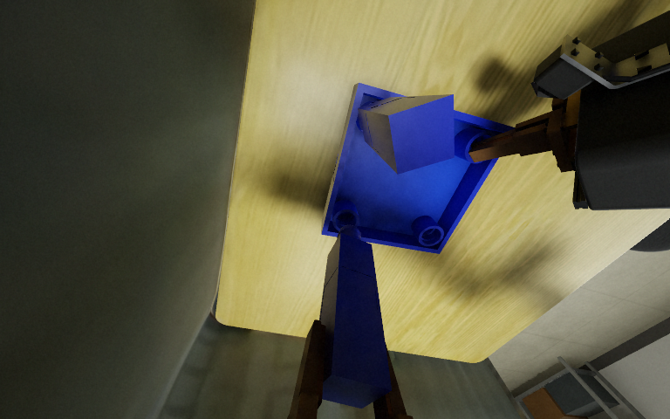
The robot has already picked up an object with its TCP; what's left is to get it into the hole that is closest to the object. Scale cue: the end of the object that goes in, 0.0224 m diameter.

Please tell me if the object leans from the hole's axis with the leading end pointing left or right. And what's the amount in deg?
7 degrees right

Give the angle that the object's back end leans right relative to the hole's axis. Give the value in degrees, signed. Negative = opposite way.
-7

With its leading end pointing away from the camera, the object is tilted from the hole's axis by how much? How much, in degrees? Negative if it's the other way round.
-1

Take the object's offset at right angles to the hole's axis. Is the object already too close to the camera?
Yes

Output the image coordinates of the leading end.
[349, 232]

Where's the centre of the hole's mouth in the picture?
[346, 221]

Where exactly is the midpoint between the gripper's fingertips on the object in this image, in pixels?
[346, 337]

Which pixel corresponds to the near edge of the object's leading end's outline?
[347, 224]

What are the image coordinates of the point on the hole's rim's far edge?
[347, 229]

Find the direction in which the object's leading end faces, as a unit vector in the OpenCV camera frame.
[0.06, -0.52, 0.85]

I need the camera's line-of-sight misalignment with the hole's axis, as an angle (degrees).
32

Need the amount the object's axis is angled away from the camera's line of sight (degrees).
38

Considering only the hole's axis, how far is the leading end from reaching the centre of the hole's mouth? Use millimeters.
34.8 mm

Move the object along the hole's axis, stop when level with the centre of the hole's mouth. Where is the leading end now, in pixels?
[345, 215]

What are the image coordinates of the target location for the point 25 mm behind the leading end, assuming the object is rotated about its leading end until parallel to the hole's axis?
[352, 249]
